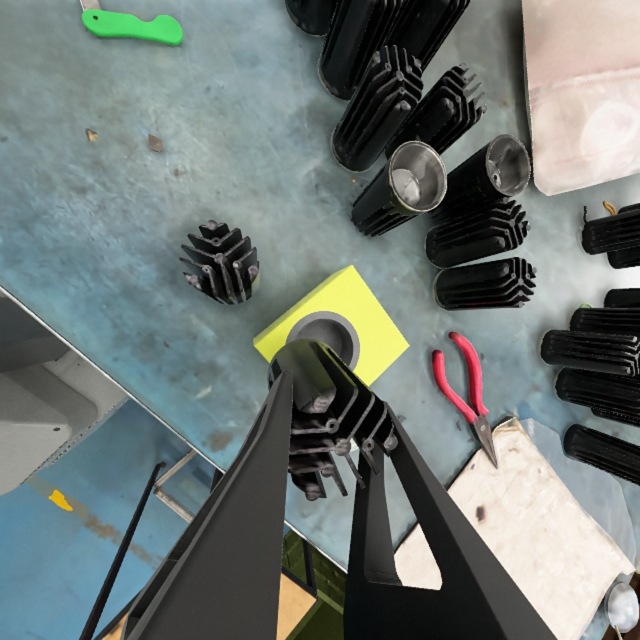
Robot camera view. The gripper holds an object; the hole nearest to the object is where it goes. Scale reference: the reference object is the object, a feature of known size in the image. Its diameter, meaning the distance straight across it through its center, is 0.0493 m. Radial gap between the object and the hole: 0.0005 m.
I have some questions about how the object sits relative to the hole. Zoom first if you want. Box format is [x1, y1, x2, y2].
[200, 250, 430, 480]
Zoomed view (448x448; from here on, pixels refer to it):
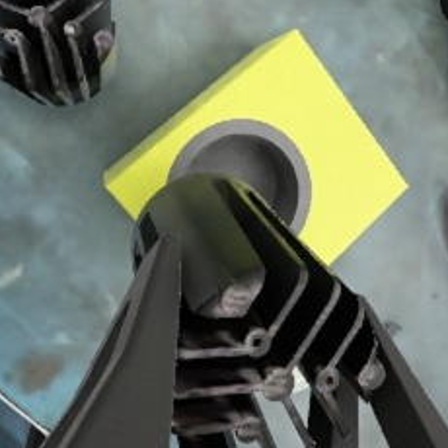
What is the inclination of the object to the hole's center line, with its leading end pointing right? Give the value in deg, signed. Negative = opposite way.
2
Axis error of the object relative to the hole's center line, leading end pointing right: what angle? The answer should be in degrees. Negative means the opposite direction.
2
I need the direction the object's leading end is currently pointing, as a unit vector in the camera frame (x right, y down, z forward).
[-0.24, -0.13, 0.96]
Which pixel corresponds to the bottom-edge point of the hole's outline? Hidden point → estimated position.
[241, 257]
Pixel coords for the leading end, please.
[204, 243]
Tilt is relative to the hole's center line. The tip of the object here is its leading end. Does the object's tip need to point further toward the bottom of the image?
Yes
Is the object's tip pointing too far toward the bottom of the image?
No
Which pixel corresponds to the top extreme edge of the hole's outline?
[241, 133]
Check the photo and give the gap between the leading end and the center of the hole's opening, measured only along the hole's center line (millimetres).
25.8
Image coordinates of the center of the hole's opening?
[241, 195]
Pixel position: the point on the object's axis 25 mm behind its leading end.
[220, 273]
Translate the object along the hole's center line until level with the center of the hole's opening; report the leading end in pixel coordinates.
[190, 226]
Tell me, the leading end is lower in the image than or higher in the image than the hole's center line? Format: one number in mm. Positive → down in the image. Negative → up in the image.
11.4
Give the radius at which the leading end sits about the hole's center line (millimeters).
24.1
